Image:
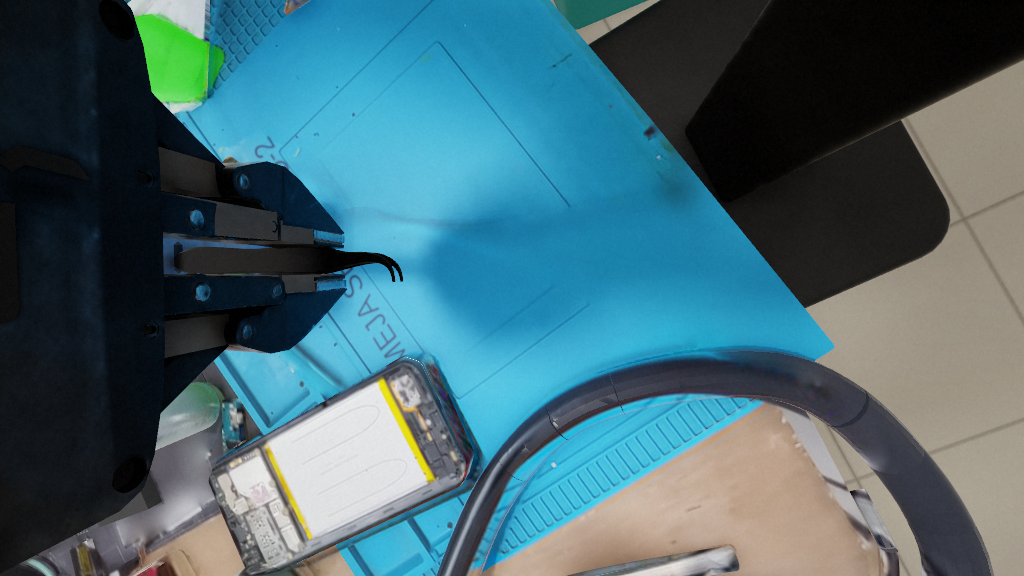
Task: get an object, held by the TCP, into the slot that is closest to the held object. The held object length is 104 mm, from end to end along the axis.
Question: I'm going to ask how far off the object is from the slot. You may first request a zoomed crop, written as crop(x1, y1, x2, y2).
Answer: crop(140, 190, 270, 320)
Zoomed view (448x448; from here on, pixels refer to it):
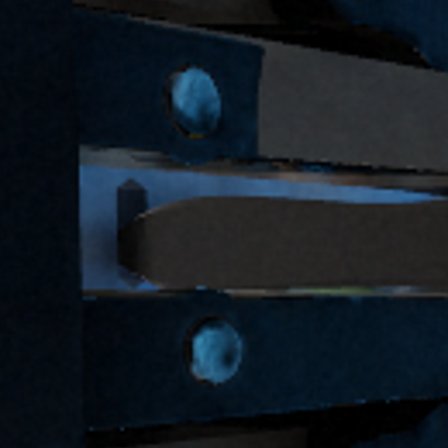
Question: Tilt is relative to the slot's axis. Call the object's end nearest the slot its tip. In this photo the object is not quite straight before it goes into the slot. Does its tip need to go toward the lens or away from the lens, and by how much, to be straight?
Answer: Toward the lens, 4°
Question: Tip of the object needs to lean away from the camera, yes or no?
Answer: No
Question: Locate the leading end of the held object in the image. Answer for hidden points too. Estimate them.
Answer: [127, 247]
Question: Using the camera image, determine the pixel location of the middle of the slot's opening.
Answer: [132, 233]
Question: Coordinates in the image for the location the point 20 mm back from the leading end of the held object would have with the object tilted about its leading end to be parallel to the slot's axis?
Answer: [265, 247]
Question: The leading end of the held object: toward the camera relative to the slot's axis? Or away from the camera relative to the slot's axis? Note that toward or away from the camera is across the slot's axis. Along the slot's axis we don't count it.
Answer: toward
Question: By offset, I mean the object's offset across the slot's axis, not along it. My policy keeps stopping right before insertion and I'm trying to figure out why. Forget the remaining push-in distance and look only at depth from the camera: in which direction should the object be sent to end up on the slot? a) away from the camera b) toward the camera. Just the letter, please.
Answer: a
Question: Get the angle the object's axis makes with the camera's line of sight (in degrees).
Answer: 36
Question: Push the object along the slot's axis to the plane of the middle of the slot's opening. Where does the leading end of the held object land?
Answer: [119, 247]
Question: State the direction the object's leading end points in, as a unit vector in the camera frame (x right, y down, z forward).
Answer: [-0.97, -0.01, 0.26]
